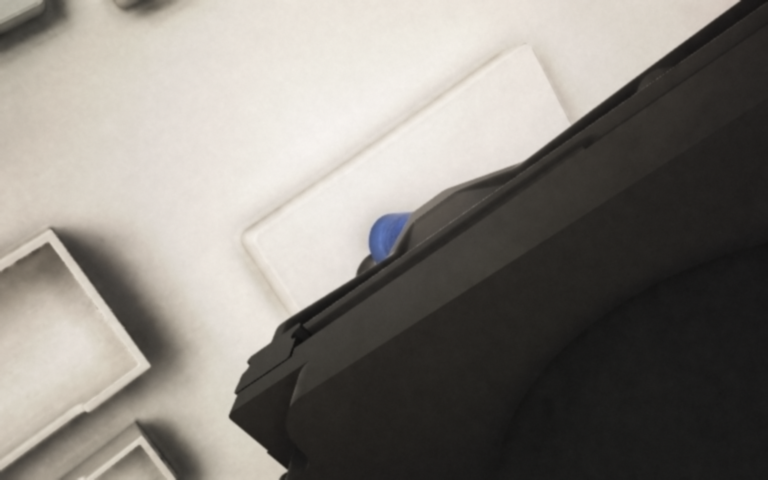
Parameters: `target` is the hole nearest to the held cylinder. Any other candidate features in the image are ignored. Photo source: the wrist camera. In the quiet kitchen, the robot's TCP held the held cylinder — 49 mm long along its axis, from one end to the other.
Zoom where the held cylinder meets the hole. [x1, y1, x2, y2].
[270, 90, 530, 350]
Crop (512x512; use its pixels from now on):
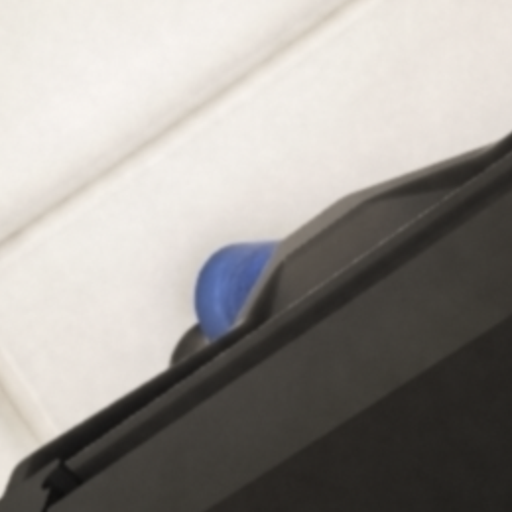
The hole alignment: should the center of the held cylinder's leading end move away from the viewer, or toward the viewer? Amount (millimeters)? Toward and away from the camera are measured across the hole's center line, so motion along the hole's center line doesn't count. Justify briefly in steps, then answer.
Leading end at (241,299), hole at (223,374)
Gap along the axis ≈ 1.8 mm
Pushed straight in, it lands at (236,299)
Its miss has a component of 5.0 px away from the viewer
Scale that way ≈ 6.36 px/mm
Offset = 5.0 / 6.36 = 0.8 mm
Answer: 0.8 mm toward
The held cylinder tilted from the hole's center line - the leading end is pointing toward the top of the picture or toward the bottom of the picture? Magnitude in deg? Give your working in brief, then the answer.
Leading end at (241,299)
10 mm back along its center line: (274,299)
If it were straight, that would be at (274,301)
The difference has a component of 1.7 px toward the top of the picture
At about 7.45 px/mm, that's 1.7 / 7.45 = 0.2 mm
Its back end leans asin(0.2 / 10) = 1° that way, so its leading end points toward the bottom of the picture
Answer: 1° down
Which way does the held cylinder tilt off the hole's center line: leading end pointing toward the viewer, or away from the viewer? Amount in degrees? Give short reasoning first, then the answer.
If it were straight, the held cylinder would be seen about 26° from end-on
It's seen about 26° from end-on
Its back end leans 26 - 26 = 0°
Answer: 0°
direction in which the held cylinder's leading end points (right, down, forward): [-0.42, 0.01, 0.91]
